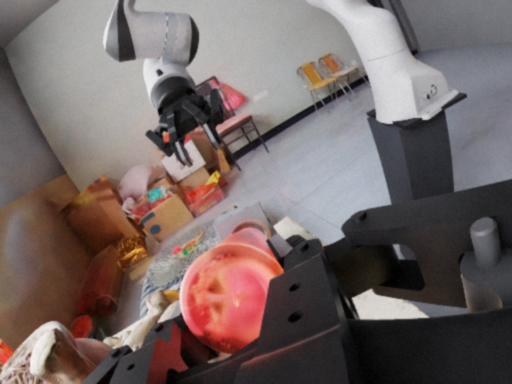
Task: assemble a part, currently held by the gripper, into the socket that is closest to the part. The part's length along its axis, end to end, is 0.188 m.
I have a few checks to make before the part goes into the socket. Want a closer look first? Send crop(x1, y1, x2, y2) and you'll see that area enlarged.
crop(150, 180, 310, 340)
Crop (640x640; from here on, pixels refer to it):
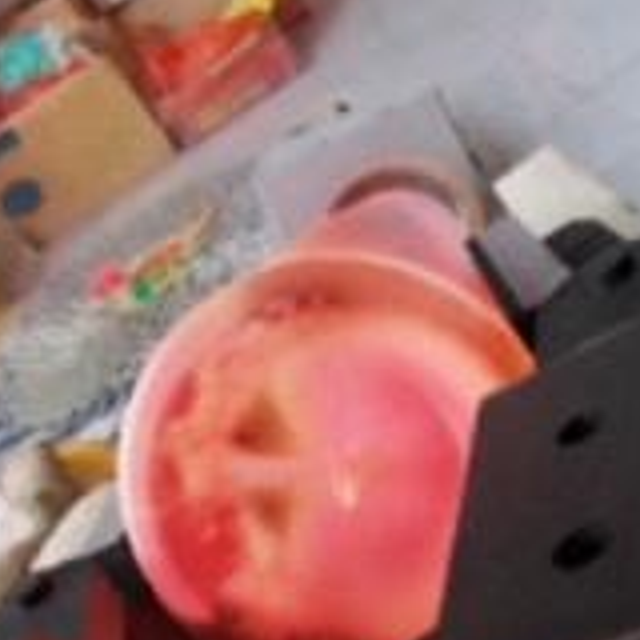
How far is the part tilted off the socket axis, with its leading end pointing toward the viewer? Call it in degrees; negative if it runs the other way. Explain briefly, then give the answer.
If it were straight, the part would be seen about 16° from end-on
It's seen about 5° from end-on
Its tail end leans 16 - 5 = 11° toward the viewer, so its leading end points away from the viewer
So: -11
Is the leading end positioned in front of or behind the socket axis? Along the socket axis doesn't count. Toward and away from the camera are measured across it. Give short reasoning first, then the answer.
Leading end at [399, 259], socket at [396, 235]
Gap along the axis ≈ 9.8 mm
Pushed straight in, it lands at [397, 249]
Its miss has a component of 13.9 px away from the viewer
Scale that way ≈ 3.49 px/mm
Offset = 13.9 / 3.49 = 4.0 mm
So: Behind
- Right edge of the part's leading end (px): [468, 247]
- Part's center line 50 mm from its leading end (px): [394, 280]
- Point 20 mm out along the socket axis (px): [400, 255]
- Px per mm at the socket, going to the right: 3.6
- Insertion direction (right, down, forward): [-0.07, -0.07, 0.99]
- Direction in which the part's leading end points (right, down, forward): [0.00, 0.12, 0.99]
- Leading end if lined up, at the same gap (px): [398, 245]
